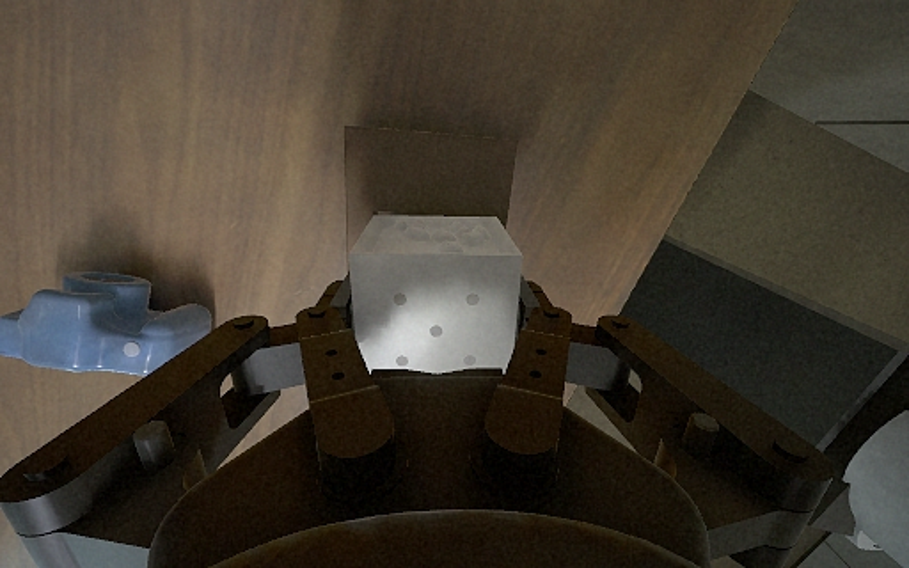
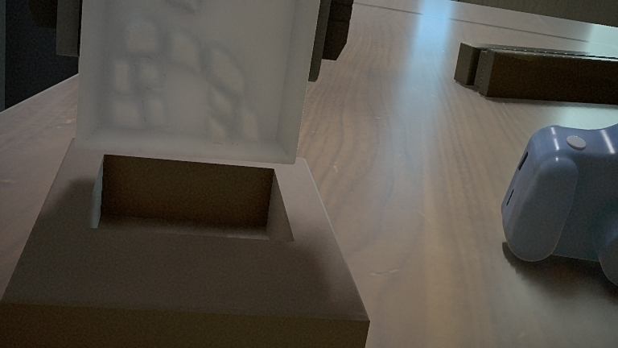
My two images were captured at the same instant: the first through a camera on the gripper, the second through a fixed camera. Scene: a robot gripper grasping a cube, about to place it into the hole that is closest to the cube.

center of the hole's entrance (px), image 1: [426, 267]
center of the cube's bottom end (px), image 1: [435, 273]
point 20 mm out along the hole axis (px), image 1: [425, 281]
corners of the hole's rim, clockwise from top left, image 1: [372, 210], [484, 218], [473, 317], [372, 312]
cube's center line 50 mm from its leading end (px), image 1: [436, 327]
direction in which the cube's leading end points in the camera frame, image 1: [-0.05, -0.39, 0.92]
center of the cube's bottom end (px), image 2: [183, 125]
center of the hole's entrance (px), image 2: [190, 193]
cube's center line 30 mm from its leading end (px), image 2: [194, 15]
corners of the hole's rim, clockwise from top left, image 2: [103, 154], [274, 168], [294, 241], [81, 227]
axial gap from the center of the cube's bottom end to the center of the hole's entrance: 22 mm
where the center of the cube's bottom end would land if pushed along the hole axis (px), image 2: [176, 199]
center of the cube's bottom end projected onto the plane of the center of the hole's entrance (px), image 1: [434, 258]
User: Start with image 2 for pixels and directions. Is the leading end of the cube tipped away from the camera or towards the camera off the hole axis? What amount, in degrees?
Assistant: towards, 1 deg
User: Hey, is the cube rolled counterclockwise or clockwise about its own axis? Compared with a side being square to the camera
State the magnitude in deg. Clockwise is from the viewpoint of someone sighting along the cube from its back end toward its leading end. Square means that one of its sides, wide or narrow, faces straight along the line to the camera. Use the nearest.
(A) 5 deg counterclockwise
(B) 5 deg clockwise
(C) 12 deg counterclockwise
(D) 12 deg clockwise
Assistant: A
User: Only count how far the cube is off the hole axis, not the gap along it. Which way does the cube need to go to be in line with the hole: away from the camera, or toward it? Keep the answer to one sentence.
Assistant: It needs to go away from the camera.
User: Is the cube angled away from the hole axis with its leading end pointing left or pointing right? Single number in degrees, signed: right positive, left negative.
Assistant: -1
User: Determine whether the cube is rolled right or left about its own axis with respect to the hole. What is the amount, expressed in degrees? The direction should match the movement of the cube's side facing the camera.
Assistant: right, 3 deg
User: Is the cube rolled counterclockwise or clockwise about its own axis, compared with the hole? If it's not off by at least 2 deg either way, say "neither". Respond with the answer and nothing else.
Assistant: counterclockwise
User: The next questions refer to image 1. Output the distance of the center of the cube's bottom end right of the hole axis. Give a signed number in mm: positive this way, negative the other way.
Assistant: 4
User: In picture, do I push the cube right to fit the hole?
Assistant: No
